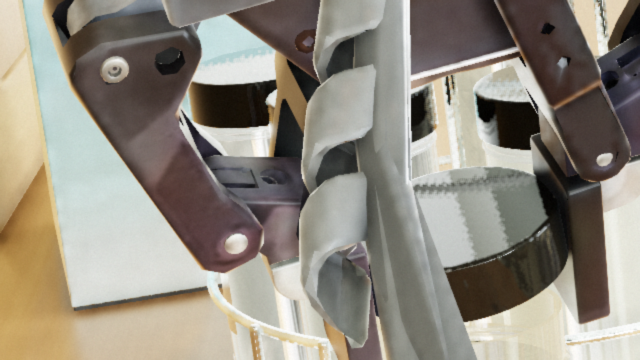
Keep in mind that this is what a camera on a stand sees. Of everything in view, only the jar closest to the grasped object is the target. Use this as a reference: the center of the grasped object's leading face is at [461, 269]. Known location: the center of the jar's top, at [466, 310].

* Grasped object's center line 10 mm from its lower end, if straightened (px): [456, 223]

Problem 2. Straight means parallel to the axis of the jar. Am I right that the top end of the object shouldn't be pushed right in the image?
No

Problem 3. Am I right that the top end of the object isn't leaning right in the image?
Yes
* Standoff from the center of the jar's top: 0.91 cm
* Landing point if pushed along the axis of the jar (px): [465, 310]

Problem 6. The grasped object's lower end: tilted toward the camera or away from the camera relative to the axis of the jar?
Away

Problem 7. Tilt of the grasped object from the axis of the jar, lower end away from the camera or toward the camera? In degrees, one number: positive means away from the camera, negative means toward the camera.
9
